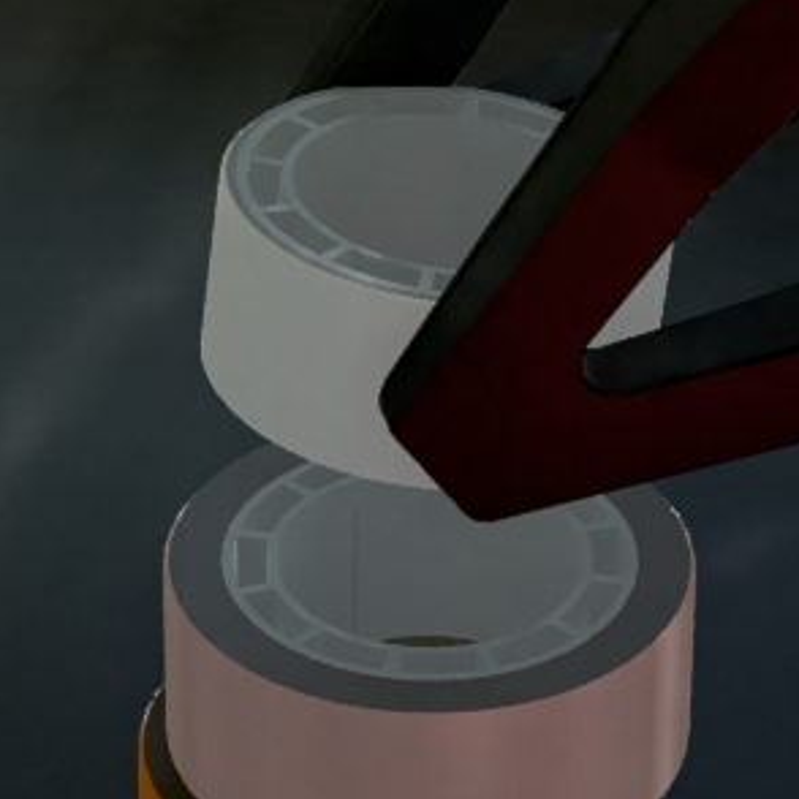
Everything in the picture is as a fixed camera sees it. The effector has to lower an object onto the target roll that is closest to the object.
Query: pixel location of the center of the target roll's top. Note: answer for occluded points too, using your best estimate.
[429, 556]

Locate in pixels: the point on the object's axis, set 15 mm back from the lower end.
[446, 211]

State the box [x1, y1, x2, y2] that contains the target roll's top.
[163, 409, 696, 716]

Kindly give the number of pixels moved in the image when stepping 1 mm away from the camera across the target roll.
7.0

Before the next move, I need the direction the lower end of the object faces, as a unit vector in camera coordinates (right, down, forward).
[-0.13, 0.87, 0.47]

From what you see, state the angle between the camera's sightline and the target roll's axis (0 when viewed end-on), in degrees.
55 deg

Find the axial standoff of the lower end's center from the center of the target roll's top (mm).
16.3 mm

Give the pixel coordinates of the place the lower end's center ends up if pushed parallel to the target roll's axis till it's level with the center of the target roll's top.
[422, 534]

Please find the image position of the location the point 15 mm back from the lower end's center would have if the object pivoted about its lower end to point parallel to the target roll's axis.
[426, 214]

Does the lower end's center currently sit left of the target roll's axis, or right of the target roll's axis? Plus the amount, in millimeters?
left, 0.6 mm

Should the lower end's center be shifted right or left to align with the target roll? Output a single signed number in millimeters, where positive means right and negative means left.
0.6

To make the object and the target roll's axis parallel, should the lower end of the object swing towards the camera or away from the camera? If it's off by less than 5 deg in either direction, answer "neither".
neither

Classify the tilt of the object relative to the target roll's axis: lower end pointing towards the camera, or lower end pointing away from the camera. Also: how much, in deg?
towards, 2 deg

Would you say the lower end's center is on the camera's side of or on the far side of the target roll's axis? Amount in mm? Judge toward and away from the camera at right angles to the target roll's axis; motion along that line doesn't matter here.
far side, 3.1 mm

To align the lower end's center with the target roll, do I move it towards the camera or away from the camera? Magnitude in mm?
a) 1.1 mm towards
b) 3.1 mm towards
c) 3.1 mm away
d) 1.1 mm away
b

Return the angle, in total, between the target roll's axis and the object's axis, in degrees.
7 deg
